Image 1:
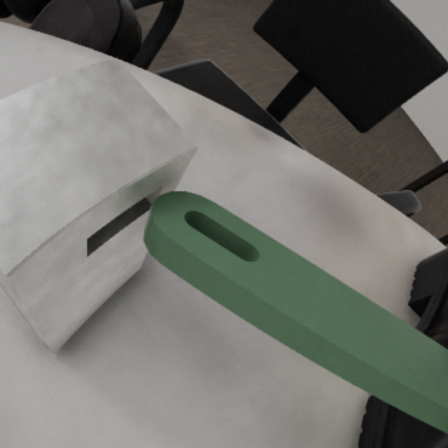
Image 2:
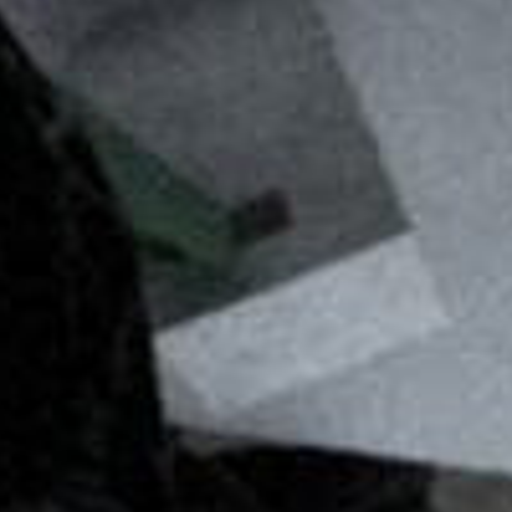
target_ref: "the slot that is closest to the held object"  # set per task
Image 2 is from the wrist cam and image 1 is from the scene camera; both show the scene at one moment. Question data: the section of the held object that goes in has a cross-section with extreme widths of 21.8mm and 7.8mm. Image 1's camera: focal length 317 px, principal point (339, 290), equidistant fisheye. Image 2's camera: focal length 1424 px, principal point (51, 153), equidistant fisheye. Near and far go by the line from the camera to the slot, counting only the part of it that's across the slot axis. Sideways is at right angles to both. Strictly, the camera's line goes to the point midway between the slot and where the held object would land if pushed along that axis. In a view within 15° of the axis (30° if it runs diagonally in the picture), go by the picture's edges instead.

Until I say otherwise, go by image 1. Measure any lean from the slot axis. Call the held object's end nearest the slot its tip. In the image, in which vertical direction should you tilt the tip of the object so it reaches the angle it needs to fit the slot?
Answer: Up
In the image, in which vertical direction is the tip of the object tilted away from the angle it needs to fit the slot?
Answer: Down
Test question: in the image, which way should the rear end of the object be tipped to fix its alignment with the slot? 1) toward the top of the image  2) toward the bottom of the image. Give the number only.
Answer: 2
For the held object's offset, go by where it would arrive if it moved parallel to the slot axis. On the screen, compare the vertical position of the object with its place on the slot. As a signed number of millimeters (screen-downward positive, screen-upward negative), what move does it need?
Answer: +7.4 mm
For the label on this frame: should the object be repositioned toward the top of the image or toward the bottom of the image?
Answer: Bottom
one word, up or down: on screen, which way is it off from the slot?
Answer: up
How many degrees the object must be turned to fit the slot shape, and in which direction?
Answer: 17° counterclockwise
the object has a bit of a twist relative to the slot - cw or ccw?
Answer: cw
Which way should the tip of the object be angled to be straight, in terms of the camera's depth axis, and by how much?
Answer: Toward the camera, 6°
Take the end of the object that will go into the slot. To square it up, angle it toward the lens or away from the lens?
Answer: Toward the lens
